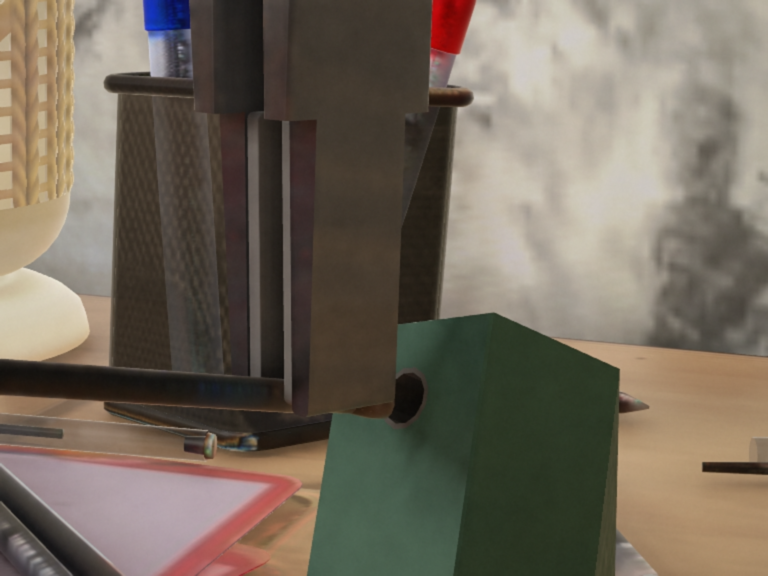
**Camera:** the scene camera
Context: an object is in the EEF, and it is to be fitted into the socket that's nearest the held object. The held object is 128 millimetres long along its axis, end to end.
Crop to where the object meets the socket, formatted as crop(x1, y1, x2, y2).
crop(310, 340, 430, 460)
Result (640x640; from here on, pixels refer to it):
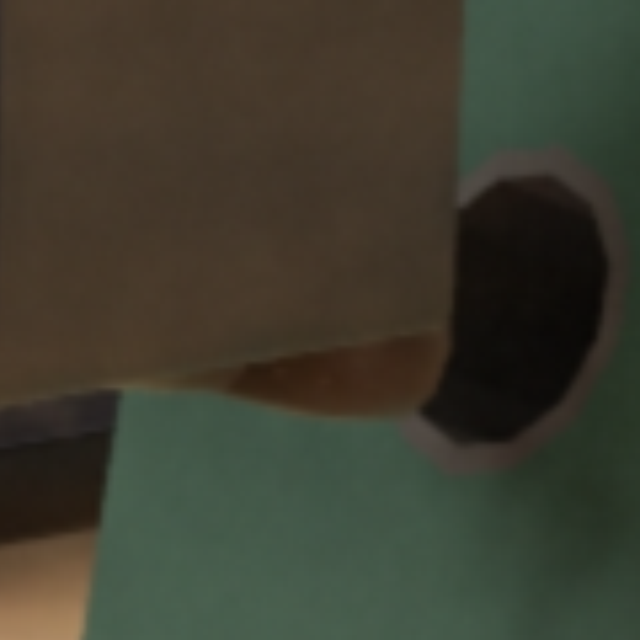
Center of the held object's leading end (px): [393, 332]
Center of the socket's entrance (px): [504, 309]
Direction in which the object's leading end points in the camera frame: [0.76, 0.08, 0.65]
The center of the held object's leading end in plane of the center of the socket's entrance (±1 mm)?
No
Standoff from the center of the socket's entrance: 4.0 mm
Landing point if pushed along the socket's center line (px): [476, 364]
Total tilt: 13°
